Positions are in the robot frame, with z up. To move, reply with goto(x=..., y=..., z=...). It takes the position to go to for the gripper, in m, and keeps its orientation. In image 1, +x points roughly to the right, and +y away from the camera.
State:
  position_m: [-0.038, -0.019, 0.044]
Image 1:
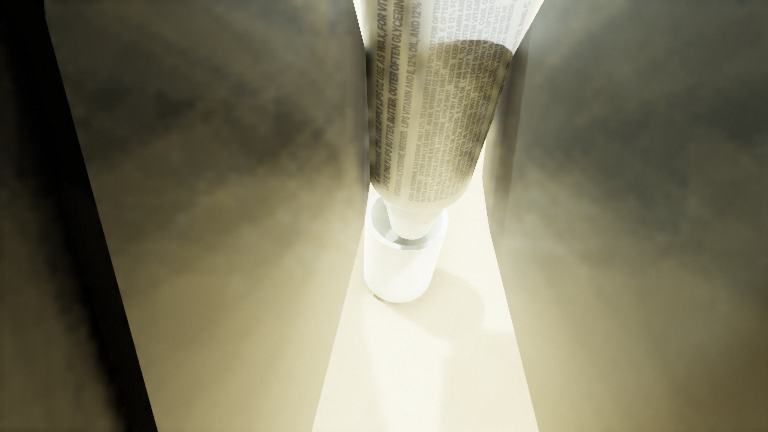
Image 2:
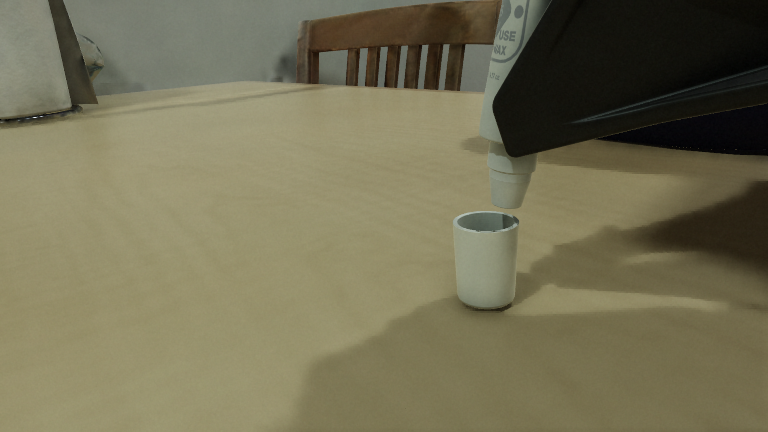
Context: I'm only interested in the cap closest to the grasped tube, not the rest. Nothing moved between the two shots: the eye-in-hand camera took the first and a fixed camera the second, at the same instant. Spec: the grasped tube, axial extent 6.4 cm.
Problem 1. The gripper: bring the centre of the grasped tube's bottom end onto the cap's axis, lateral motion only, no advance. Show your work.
Now at [-0.038, -0.019, 0.044]
Move by [0.000, 0.005, 0.000]
x: -0.038 + 0.000 = -0.038
y: -0.019 + 0.005 = -0.014
z: 0.044 + 0.000 = 0.044
=> goto(x=-0.038, y=-0.014, z=0.044)
